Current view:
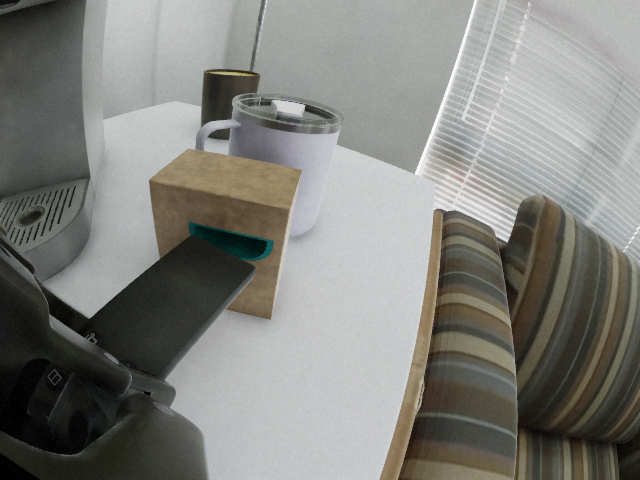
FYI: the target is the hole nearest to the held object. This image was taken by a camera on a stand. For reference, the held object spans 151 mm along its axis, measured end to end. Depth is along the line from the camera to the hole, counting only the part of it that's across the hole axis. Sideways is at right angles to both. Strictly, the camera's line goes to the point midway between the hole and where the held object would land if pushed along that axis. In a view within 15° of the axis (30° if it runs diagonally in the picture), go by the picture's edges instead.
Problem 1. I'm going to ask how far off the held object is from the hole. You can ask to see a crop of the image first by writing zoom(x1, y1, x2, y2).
zoom(70, 210, 290, 430)
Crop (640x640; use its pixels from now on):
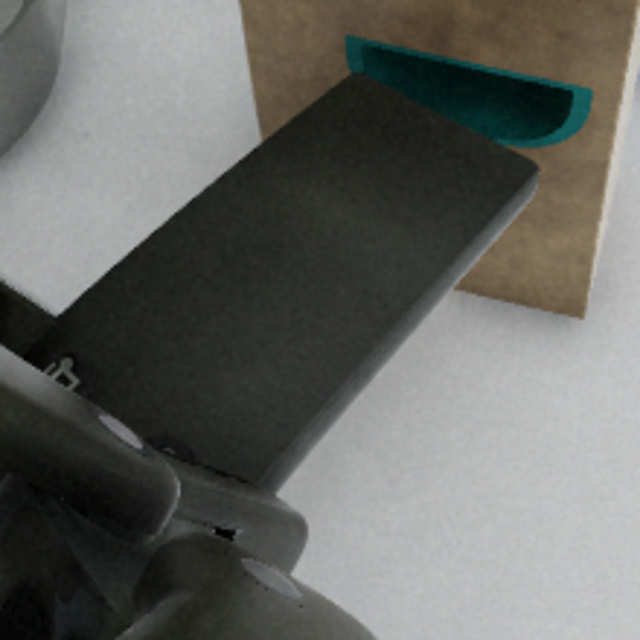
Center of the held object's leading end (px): (444, 144)
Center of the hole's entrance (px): (463, 99)
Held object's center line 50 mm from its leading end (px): (228, 354)
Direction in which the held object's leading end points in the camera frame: [0.37, -0.51, 0.78]
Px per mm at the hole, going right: 5.7
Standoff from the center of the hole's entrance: 13 mm
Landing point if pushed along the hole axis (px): (467, 98)
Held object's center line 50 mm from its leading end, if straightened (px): (328, 403)
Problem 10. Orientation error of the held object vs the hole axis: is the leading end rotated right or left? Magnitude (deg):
Right, 17°
